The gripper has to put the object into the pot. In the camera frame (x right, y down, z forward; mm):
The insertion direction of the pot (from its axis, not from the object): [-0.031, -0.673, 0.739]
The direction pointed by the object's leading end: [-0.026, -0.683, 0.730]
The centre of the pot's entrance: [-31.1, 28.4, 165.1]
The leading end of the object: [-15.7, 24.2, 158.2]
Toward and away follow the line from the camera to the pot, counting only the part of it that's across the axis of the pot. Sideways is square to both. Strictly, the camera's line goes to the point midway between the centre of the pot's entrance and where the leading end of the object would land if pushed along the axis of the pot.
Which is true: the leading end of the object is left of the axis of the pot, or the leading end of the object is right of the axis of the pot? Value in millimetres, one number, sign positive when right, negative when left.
13.9
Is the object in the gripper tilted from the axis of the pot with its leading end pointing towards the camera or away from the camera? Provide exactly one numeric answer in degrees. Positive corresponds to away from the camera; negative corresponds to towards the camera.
-1
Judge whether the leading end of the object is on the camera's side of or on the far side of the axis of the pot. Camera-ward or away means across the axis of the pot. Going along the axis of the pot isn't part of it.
camera's side
